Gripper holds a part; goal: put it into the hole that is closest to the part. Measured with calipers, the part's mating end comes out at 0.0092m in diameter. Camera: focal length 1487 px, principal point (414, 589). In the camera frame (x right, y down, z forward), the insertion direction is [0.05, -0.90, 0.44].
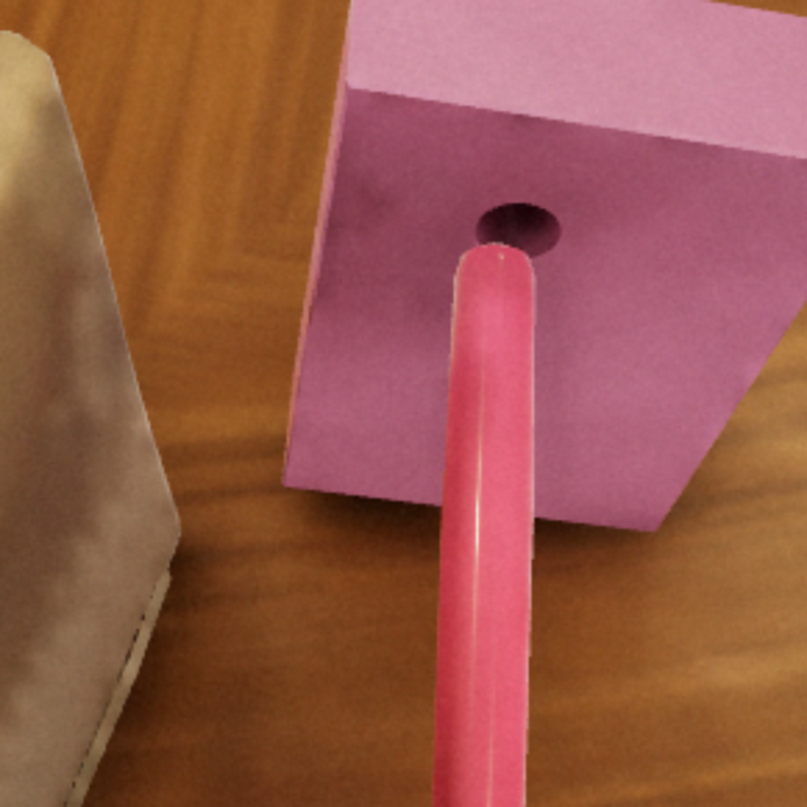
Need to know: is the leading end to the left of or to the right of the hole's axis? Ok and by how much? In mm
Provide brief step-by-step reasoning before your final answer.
Leading end at (495, 253), hole at (518, 231)
Gap along the axis ≈ 10.5 mm
Pushed straight in, it lands at (498, 181)
Its miss has a component of 21.6 px left
Scale that way ≈ 8.5 px/mm
Offset = 21.6 / 8.5 = 2.5 mm
Answer: Left, 2.5 mm
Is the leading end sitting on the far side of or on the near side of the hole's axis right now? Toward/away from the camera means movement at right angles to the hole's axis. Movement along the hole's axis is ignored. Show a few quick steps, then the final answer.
Leading end at (495, 253), hole at (518, 231)
Gap along the axis ≈ 10.5 mm
Pushed straight in, it lands at (498, 181)
Its miss has a component of 50.4 px to the near side
Scale that way ≈ 5.72 px/mm
Offset = 50.4 / 5.72 = 8.8 mm
Answer: Near side
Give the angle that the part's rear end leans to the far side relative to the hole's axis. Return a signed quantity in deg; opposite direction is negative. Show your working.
If it were straight, the part would be seen about 51° from end-on
It's seen about 62° from end-on
Its rear end leans 62 - 51 = 11° to the far side, so its leading end points to the near side
Answer: 11
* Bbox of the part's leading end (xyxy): [459, 235, 531, 270]
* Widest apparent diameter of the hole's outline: 86 px
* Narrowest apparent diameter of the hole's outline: 56 px
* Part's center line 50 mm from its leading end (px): (481, 690)
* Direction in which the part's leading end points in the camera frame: [0.04, -0.96, 0.27]
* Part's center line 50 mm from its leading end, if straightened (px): (481, 662)
